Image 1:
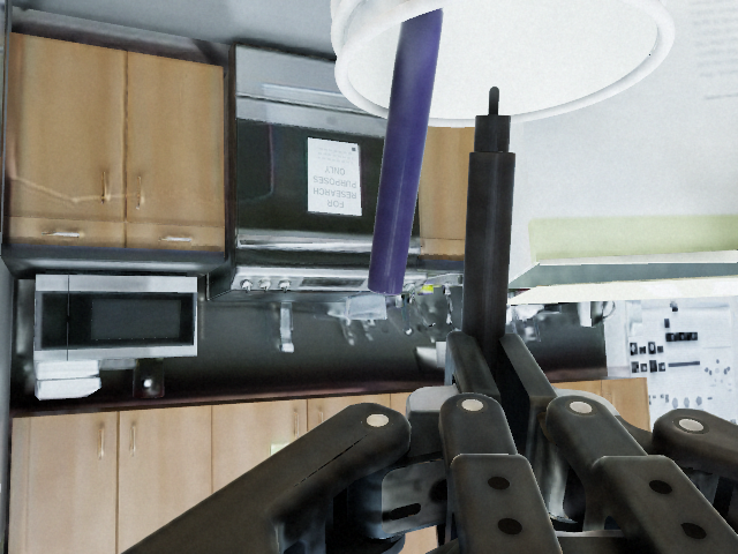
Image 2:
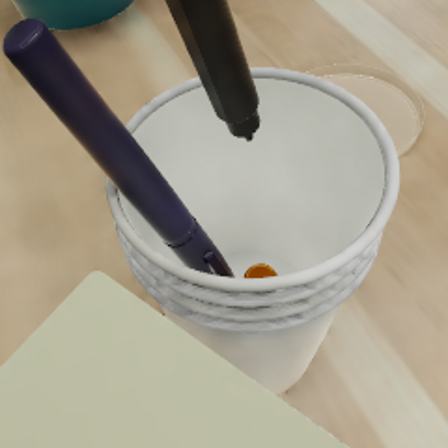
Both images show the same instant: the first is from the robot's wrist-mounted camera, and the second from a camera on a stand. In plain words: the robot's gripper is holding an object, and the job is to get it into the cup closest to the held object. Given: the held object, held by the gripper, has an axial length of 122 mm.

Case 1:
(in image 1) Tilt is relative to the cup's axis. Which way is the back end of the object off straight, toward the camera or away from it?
Away from the camera, by 14°.
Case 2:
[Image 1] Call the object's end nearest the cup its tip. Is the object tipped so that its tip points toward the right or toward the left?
Its tip points toward the right.
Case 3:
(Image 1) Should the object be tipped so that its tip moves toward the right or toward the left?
Its tip should move toward the left.
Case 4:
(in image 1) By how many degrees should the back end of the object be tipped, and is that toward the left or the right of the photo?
7°, toward the right.
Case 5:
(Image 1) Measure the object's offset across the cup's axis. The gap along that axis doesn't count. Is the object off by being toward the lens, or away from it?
Toward the lens, 4 mm.
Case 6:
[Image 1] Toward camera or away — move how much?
4 mm away from the camera.
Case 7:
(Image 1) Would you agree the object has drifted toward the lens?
Yes
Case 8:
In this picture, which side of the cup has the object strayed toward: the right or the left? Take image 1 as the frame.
It has strayed toward the left.
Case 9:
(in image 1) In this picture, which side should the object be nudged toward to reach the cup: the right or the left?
It should be nudged toward the right.
